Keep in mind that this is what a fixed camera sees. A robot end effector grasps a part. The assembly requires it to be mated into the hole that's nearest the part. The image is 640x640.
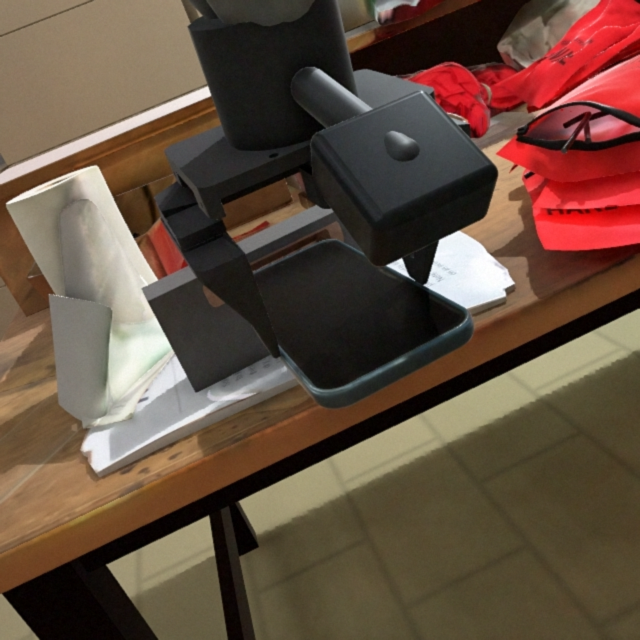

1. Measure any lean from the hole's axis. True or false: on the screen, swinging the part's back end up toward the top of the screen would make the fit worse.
False
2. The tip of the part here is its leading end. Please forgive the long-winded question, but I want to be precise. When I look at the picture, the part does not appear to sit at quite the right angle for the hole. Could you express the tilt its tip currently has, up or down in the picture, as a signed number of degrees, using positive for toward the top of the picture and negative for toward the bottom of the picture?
+2.2°
